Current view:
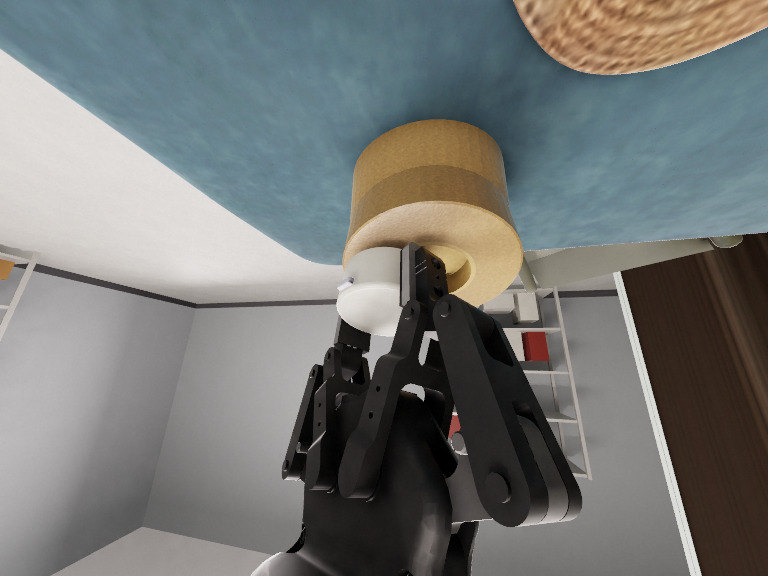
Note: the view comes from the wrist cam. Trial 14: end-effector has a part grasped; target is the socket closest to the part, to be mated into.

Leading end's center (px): [388, 278]
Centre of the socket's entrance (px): [427, 274]
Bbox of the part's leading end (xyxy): [345, 246, 432, 303]
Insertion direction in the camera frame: [0.07, -0.82, 0.57]
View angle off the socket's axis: 52 deg
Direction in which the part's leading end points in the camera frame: [0.10, -0.79, 0.60]
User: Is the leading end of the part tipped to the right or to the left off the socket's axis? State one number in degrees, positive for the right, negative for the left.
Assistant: 2
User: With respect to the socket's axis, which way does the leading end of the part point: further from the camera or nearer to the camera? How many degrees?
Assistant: 2 deg further
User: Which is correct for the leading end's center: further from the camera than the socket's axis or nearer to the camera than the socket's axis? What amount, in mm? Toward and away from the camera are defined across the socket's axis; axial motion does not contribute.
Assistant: 9.4 mm nearer
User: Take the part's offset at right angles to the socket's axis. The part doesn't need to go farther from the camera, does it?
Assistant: Yes, it does.
